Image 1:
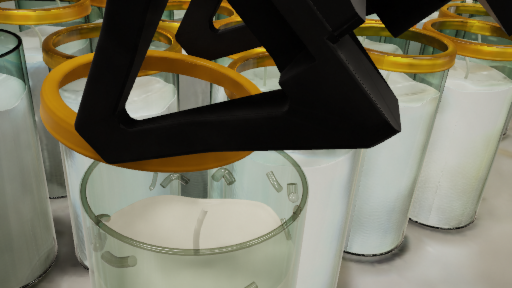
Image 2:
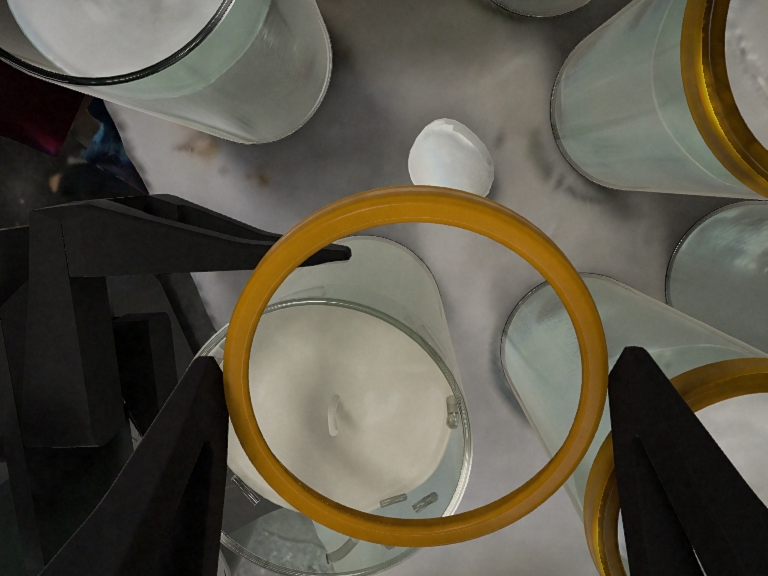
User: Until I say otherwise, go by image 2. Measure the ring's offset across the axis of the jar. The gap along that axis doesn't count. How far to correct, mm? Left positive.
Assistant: 16.6 mm

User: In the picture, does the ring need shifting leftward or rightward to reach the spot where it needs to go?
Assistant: It needs shifting leftward.

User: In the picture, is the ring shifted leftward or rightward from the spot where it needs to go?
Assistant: It's shifted rightward.

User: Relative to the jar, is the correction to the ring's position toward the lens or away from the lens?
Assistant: Away from the lens

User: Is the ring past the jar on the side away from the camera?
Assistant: No

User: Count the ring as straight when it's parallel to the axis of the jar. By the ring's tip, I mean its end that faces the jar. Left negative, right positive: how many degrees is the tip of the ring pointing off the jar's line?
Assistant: -1.9°

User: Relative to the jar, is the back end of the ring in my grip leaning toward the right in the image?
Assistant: Yes

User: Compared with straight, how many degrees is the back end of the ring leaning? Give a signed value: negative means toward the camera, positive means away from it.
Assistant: +6.2°

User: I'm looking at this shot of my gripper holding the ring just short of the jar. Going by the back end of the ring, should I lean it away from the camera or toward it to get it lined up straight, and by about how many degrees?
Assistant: Toward the camera, 6.2°

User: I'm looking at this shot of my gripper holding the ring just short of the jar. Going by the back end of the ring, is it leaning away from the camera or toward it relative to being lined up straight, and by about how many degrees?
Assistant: Away from the camera, 6.2°
